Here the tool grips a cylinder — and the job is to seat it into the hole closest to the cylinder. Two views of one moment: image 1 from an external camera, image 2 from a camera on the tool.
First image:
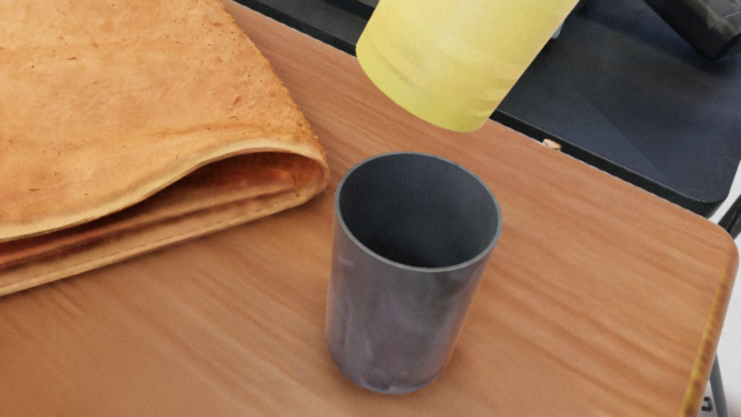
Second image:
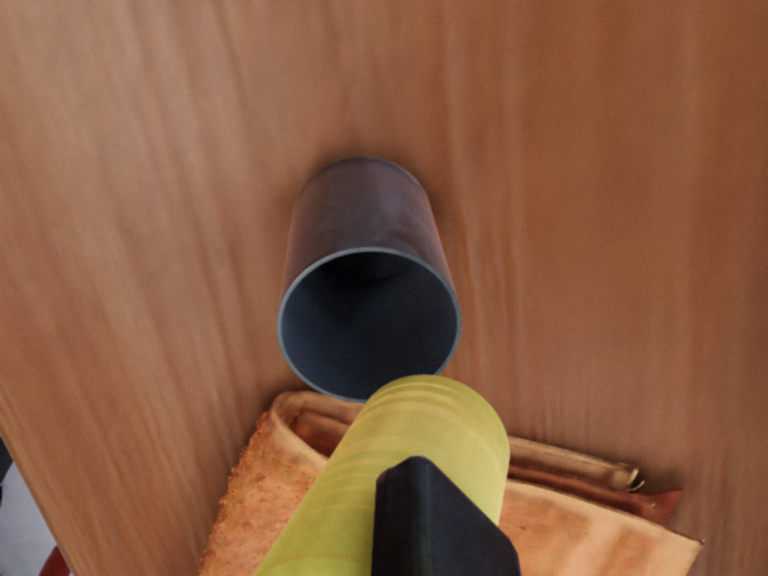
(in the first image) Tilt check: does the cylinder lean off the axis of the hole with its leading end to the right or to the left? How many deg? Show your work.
Leading end at [421, 82]
10 mm back along its center line: [449, 39]
If it were straight, that would be at [430, 36]
The difference has a component of 19.0 px to the right
At about 5.36 px/mm, that's 19.0 / 5.36 = 3.5 mm
Its tail end leans asin(3.5 / 10) = 20° that way, so its leading end points to the left
Answer: 20° left
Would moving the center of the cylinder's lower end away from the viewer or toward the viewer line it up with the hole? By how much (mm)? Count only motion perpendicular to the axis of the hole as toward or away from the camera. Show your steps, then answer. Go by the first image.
The first image: leading end at [421, 82], hole at [418, 205]
The second image: leading end at [430, 447], hole at [369, 329]
Let g be the gap along the axis, d the offset away from the first image's camera, and s the offset to the right in the first image
s ≈ -5.2 mm
In the first image it looks 23.8 mm out along the axis: 0.72 g + 0.69 d + 0.02 s = 23.8
In the second image it looks 9.9 mm across the axis (right is positive): -0.88 d - 0.47 s = 9.9
Solving: g = 41.3 mm, d = -8.5 mm
Answer: 8.5 mm away
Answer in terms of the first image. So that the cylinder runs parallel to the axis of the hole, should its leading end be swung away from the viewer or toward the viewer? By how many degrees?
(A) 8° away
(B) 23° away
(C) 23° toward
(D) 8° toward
A
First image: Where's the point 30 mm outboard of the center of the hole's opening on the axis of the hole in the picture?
[441, 109]
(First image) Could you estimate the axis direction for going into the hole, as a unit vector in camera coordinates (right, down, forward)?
[-0.10, 0.70, 0.70]
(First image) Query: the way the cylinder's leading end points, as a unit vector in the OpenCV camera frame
[-0.47, 0.67, 0.58]
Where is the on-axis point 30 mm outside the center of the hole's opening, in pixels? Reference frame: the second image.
[375, 411]
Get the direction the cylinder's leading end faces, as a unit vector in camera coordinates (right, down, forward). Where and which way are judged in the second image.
[0.24, -0.26, 0.93]
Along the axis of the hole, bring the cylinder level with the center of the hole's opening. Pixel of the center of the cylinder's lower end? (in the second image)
[411, 328]
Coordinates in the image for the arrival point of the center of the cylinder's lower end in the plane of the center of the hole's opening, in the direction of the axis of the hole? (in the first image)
[394, 223]
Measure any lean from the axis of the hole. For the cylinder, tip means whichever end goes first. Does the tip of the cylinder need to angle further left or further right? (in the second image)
Further left
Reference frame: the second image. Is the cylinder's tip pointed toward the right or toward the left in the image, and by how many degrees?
Toward the right, 16°
